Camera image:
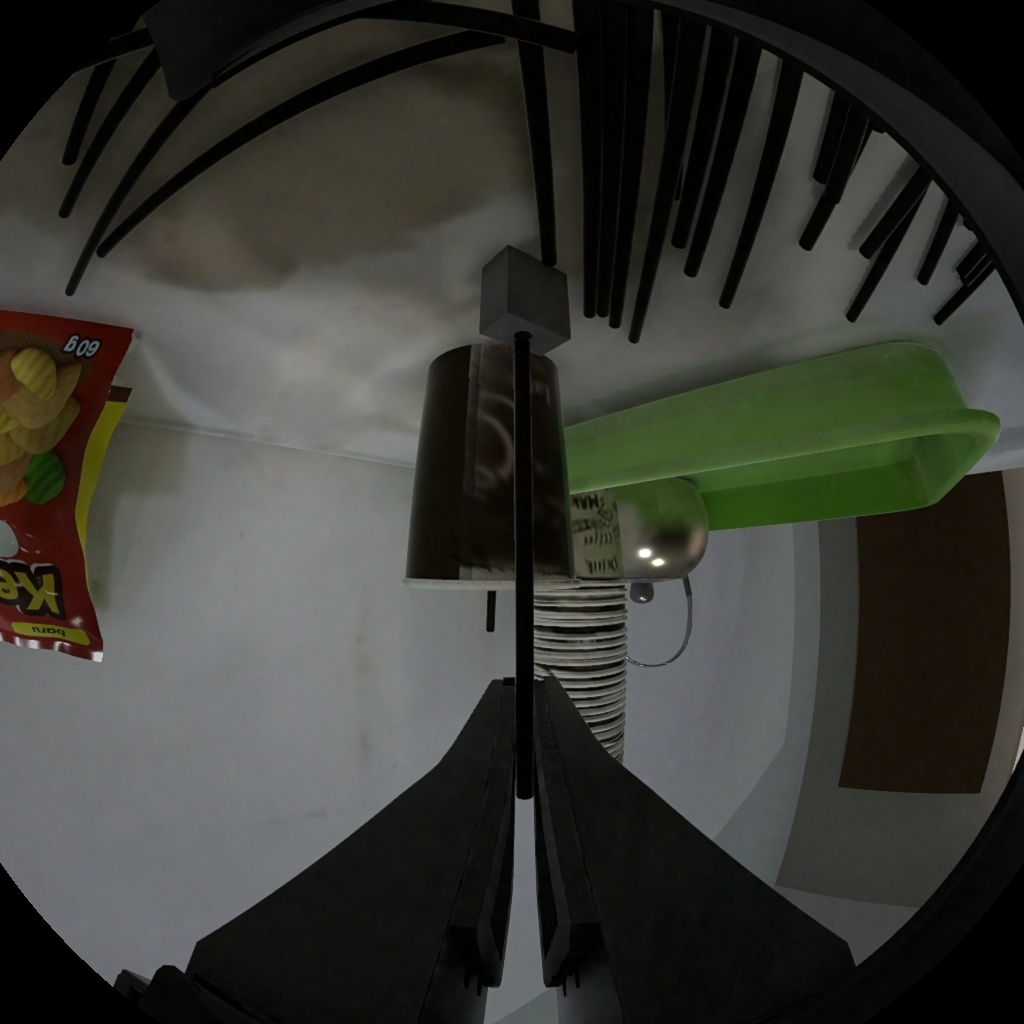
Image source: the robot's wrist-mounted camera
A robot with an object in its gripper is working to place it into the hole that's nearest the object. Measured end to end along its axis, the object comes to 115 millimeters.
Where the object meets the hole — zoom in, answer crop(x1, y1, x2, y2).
crop(450, 310, 620, 480)
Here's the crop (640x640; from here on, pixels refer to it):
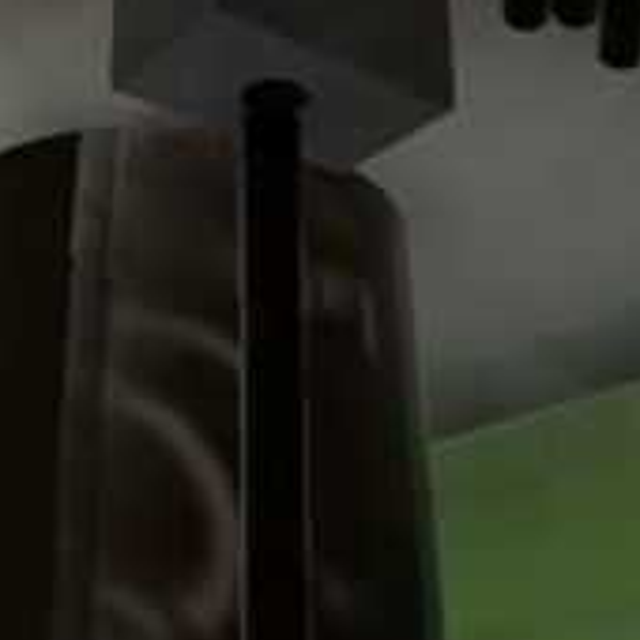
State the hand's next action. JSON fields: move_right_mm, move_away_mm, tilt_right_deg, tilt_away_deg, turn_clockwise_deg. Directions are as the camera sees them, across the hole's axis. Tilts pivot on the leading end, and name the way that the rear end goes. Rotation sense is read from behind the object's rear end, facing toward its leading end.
{"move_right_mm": 0.3, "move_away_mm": -2.6, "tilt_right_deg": -1, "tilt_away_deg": 1, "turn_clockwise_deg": 0}
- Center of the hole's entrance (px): [274, 97]
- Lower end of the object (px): [269, 122]
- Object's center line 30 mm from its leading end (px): [275, 527]
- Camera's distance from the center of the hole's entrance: 11.3 cm
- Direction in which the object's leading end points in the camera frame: [-0.01, -0.99, 0.15]
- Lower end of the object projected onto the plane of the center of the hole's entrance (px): [269, 116]
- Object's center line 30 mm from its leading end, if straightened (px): [271, 529]
